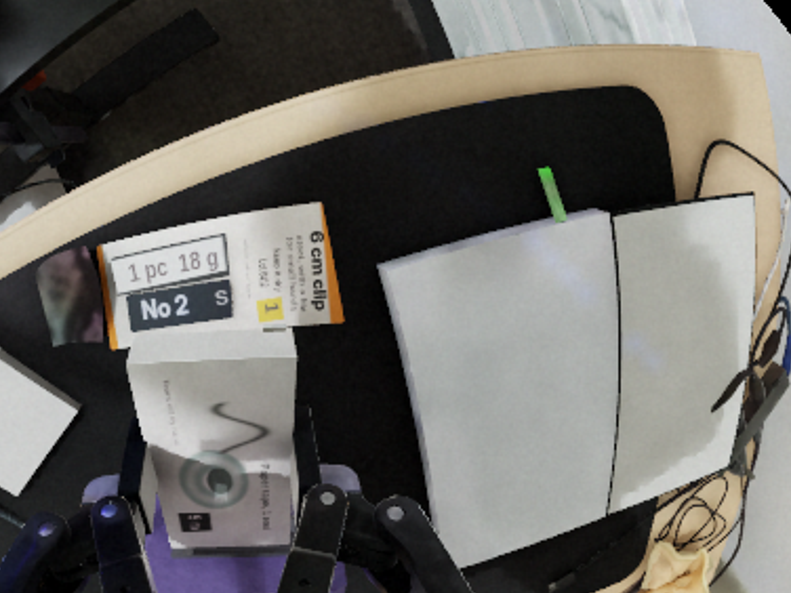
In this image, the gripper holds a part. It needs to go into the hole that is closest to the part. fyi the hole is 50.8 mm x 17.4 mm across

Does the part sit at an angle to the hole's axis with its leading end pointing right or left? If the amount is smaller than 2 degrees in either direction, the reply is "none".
none

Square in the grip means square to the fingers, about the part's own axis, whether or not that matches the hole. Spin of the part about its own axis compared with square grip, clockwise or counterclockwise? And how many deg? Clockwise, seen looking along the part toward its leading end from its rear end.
0 degrees

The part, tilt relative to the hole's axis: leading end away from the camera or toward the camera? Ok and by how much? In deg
toward, 1 degree

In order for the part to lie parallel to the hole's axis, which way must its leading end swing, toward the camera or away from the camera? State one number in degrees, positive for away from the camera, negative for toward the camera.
1

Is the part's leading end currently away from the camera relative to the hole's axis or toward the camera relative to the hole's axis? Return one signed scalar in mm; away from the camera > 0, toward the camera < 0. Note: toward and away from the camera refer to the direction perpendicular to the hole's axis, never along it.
-1.6

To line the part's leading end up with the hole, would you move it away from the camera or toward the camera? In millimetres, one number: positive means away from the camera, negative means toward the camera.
1.6

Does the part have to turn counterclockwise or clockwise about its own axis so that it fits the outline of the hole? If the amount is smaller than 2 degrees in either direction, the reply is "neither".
neither

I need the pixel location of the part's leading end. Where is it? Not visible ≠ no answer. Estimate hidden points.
(230, 531)

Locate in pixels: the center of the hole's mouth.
(242, 536)

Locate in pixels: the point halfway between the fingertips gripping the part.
(221, 424)

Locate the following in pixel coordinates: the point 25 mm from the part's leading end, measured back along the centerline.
(226, 493)

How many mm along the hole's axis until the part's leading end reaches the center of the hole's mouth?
7.1 mm

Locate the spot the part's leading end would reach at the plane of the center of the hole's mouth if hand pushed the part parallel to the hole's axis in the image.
(231, 541)

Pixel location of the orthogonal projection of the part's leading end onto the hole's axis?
(241, 527)

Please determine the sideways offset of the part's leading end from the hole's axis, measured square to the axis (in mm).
5.2 mm
